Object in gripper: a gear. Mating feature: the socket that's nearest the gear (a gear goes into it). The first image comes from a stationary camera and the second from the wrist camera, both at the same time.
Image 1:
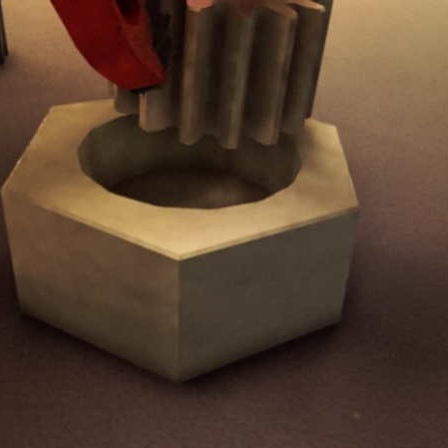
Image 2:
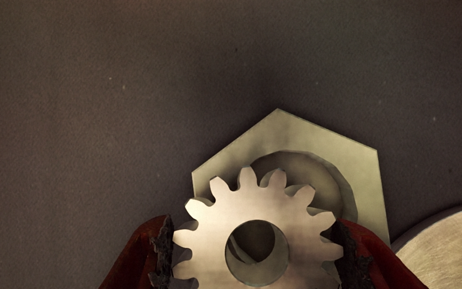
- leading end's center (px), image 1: (212, 100)
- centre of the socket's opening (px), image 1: (192, 151)
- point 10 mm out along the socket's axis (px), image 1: (193, 104)
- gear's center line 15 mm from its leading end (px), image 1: (218, 30)
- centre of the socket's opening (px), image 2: (291, 215)
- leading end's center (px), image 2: (250, 238)
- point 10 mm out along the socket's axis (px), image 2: (297, 220)
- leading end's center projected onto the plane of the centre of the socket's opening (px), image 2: (250, 235)
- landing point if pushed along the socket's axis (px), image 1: (211, 122)
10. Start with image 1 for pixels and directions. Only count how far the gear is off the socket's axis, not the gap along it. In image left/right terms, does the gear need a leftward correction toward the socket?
Yes
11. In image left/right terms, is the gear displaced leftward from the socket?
No
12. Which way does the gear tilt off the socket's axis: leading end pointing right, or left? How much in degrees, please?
3.0 degrees left
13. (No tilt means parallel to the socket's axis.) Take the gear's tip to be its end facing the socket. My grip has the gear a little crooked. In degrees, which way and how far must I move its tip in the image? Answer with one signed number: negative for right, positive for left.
-3.0°
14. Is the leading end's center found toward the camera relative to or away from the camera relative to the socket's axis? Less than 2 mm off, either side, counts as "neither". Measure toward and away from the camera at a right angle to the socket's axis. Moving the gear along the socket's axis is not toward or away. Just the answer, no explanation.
away
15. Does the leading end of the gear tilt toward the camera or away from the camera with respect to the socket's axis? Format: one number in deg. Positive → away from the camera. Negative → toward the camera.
+2.9
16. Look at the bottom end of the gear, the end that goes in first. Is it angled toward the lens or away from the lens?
away
